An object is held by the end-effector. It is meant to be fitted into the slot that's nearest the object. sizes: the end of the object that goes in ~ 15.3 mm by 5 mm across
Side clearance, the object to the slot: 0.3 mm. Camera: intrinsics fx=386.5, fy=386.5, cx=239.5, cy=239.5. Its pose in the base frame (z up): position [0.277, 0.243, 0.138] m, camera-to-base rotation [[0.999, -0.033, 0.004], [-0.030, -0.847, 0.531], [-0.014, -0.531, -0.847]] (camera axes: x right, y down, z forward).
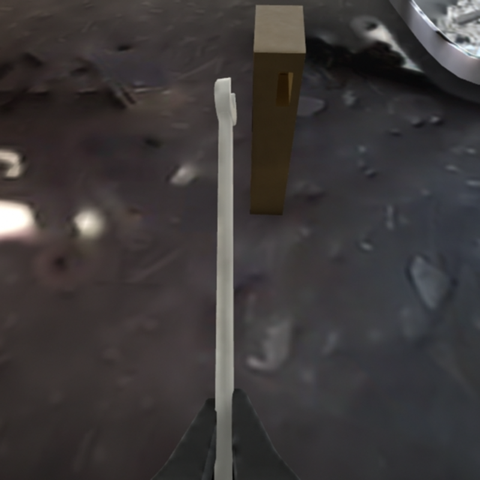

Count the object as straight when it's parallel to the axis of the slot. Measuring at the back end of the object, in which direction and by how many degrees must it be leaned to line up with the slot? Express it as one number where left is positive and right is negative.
+3°

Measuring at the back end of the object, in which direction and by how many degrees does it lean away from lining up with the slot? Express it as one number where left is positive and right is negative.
-3°

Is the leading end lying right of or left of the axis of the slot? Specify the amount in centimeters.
Left, 2.19 cm

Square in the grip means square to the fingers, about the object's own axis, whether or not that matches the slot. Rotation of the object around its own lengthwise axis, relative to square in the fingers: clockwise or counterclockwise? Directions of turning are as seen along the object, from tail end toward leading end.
Counterclockwise

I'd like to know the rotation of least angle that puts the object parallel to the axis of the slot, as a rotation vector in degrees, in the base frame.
[-10, 1, -3]

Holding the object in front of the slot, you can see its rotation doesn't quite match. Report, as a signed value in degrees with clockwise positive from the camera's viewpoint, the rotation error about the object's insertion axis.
-9 degrees

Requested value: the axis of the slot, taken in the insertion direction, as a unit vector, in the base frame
[0.08, 1.00, 0.00]

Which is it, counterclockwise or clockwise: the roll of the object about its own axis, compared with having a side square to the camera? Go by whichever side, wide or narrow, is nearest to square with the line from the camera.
Counterclockwise

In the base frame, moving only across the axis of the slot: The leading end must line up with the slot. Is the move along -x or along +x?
+x

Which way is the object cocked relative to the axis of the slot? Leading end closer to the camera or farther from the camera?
Closer

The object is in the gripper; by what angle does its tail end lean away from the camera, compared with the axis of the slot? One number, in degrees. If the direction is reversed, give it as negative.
10

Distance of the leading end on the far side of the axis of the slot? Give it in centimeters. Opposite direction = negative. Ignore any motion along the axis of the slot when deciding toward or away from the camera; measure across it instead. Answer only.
-1.15

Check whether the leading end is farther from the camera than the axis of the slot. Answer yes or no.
No

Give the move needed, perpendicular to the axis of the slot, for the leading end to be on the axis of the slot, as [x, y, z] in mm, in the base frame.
[21.7, -1.7, -11.7]
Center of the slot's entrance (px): (284, 90)
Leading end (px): (226, 86)
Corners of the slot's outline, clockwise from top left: (278, 72), (293, 72), (289, 106), (275, 106)
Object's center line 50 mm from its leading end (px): (225, 213)
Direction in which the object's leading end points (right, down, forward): [-0.01, -0.93, 0.37]
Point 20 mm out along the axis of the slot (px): (284, 124)
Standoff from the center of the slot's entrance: 1.43 cm
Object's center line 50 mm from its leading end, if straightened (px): (214, 197)
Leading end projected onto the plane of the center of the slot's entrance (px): (228, 62)
